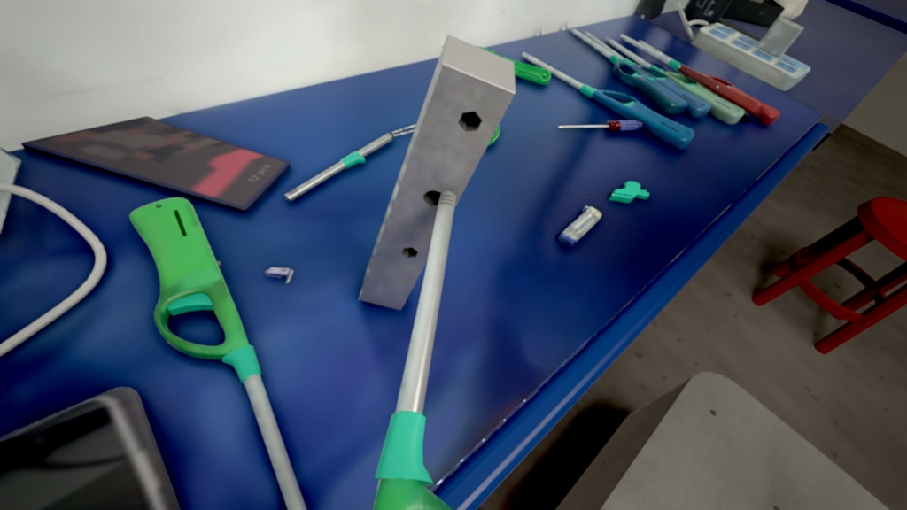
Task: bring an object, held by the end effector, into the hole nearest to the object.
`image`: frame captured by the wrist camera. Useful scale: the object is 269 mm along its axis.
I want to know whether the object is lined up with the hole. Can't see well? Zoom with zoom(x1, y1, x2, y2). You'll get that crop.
zoom(400, 150, 500, 250)
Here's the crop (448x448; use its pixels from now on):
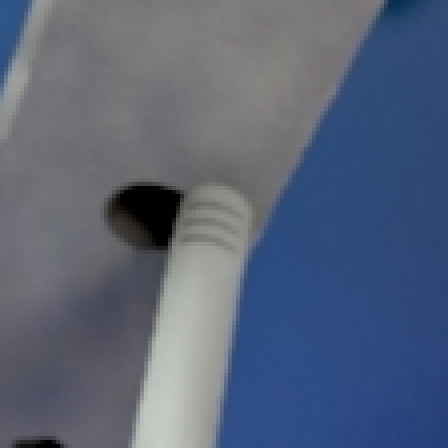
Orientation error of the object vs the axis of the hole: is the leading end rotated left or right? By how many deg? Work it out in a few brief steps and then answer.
Leading end at [217, 202]
30 mm back along its center line: [189, 404]
If it were straight, that would be at [195, 400]
The difference has a component of 4.7 px left
At about 9.92 px/mm, that's 4.7 / 9.92 = 0.5 mm
Its tail end leans asin(0.5 / 30) = 1° that way, so its leading end points right
Final answer: right, 1°
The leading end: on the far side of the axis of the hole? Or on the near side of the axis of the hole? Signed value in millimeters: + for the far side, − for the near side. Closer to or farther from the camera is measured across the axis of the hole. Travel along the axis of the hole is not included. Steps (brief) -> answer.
Leading end at [217, 202], hole at [156, 217]
Gap along the axis ≈ 2.9 mm
Pushed straight in, it lands at [219, 185]
Its miss has a component of 40.1 px to the near side
Scale that way ≈ 6.58 px/mm
Offset = 40.1 / 6.58 = 6.1 mm
Final answer: -6.1
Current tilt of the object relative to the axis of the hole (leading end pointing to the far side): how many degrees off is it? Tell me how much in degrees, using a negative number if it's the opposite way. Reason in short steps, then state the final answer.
If it were straight, the object would be seen about 42° from end-on
It's seen about 43° from end-on
Its tail end leans 43 - 42 = 1° to the far side, so its leading end points to the near side
Final answer: -1
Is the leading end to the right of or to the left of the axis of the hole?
right
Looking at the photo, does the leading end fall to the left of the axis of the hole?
no
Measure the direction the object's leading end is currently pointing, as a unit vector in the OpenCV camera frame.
[0.09, -0.78, 0.62]
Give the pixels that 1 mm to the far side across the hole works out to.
6.4
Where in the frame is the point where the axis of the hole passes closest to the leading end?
[153, 234]
